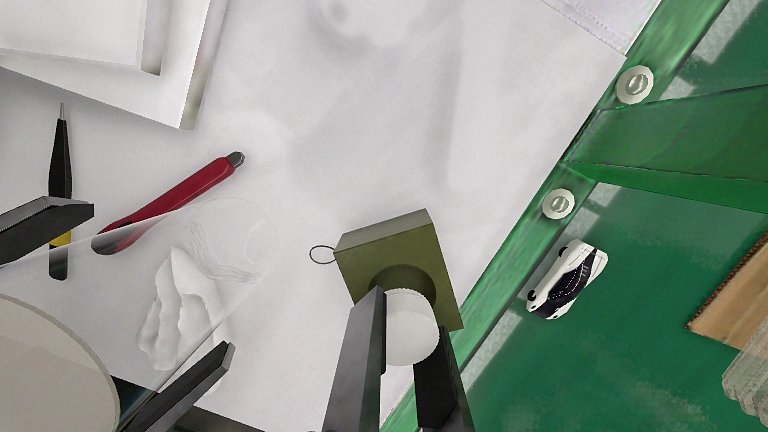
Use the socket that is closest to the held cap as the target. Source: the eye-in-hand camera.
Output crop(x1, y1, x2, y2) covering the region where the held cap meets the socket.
crop(340, 220, 470, 350)
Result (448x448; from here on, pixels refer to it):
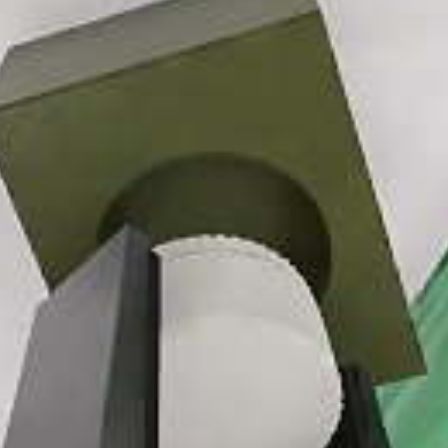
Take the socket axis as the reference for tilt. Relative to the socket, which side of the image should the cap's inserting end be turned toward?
Right
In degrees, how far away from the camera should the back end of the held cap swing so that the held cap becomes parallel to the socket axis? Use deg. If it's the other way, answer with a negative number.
-7.1
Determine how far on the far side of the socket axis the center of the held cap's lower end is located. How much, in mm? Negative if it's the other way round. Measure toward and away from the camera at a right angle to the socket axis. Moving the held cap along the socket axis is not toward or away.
6.1
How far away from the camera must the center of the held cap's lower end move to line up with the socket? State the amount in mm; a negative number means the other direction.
-6.1
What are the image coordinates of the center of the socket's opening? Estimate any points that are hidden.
(212, 260)
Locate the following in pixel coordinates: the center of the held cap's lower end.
(202, 327)
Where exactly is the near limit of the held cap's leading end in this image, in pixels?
(198, 235)
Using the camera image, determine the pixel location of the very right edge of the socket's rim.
(332, 255)
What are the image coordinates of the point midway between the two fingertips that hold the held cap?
(206, 346)
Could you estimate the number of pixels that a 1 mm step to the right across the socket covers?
5.7
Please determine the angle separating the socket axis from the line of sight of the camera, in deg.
33.1
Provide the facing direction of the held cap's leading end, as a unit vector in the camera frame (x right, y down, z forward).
[-0.07, -0.38, 0.92]
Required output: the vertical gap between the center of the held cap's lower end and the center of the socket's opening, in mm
10.3
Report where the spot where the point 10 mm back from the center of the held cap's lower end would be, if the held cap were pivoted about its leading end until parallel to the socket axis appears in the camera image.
(204, 368)
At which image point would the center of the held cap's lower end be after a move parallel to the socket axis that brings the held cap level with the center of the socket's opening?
(200, 290)
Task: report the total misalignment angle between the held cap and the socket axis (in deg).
8.7
